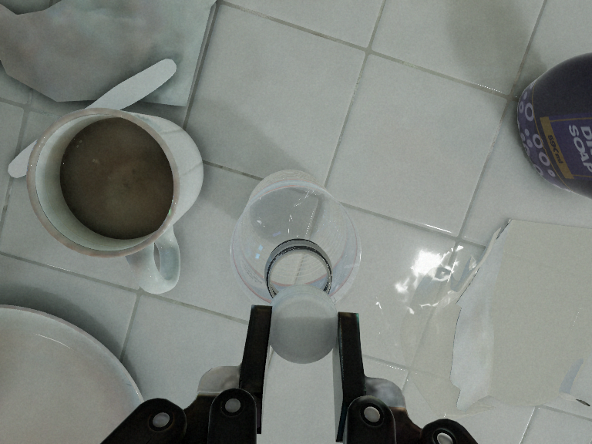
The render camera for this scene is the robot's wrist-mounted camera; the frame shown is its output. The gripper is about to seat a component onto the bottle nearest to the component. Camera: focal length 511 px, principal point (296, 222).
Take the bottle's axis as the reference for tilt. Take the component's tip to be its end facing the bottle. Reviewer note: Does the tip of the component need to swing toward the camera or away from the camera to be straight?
The tip needs to swing 3.7° toward the camera.
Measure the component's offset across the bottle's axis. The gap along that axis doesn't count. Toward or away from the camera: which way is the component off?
Away from the camera
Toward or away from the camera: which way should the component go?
Toward the camera
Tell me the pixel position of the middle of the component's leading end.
(302, 318)
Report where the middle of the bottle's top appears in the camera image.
(299, 281)
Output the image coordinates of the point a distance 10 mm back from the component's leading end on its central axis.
(302, 326)
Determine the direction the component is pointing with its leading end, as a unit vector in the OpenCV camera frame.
[-0.01, -0.10, 0.99]
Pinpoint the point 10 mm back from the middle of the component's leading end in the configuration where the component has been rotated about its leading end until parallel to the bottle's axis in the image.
(303, 328)
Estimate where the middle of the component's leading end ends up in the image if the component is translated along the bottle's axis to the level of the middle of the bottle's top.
(300, 309)
